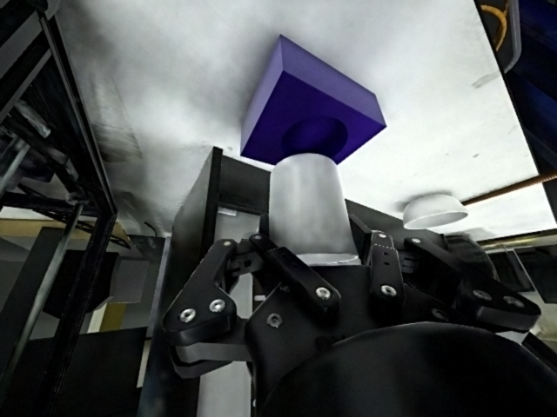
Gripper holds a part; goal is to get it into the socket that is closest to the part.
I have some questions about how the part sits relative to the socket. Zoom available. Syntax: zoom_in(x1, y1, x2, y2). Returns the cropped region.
zoom_in(220, 90, 430, 300)
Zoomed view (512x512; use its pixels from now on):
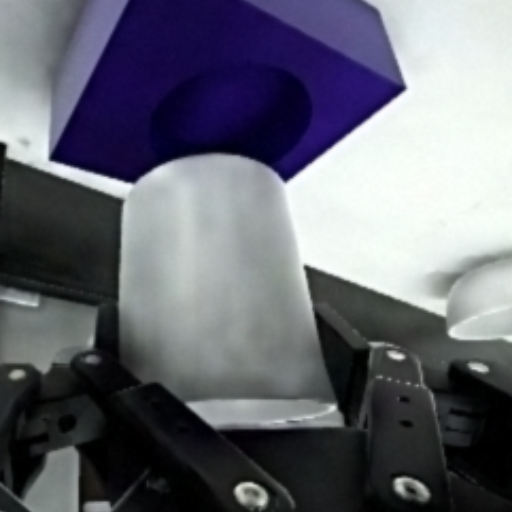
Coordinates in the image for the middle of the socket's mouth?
(227, 130)
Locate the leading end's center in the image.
(202, 200)
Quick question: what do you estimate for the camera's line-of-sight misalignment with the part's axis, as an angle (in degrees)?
57°
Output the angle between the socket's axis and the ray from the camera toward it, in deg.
49°
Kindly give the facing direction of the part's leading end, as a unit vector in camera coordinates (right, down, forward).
[-0.02, -0.92, 0.38]
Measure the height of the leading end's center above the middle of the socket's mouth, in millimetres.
30.0 mm
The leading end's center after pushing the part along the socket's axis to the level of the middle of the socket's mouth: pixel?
(196, 140)
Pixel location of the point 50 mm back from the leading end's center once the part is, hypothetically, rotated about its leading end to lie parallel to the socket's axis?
(215, 320)
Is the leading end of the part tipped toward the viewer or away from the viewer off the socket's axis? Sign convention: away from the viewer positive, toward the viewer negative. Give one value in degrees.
-1
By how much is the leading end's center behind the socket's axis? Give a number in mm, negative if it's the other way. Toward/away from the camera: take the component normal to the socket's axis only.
+2.2
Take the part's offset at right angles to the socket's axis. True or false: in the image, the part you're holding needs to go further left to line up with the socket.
False
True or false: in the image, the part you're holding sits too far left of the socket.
True
